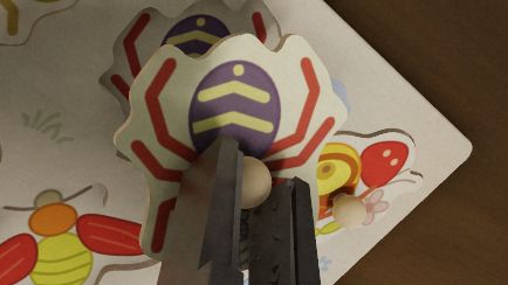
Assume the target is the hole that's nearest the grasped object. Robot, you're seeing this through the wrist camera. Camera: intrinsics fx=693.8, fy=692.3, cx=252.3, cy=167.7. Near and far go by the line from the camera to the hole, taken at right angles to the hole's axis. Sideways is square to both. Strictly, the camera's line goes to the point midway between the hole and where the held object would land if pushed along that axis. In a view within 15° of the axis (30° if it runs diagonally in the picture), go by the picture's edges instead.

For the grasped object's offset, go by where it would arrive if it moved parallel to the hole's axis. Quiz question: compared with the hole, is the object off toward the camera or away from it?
Toward it

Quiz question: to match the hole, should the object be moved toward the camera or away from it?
Away from it

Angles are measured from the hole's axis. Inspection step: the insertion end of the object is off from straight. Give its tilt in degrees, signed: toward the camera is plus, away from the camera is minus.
-18°

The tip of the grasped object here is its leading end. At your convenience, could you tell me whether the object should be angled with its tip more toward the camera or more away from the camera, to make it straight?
Toward

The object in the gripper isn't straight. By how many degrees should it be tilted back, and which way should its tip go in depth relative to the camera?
18°, tip toward the camera
